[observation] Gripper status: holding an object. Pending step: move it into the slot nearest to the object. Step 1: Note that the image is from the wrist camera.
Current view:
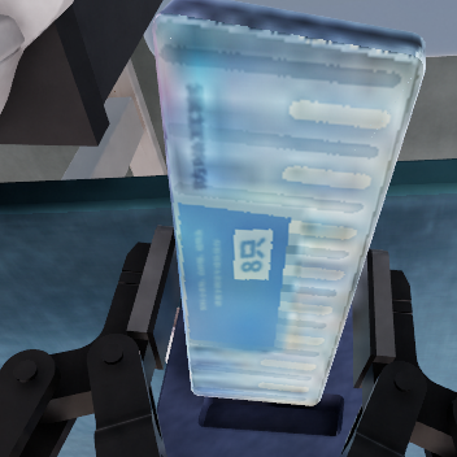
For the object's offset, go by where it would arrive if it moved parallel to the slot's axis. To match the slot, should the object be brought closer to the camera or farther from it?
Closer

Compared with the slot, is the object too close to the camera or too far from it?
Too far

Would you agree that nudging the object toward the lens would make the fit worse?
No

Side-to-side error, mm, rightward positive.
-7 mm
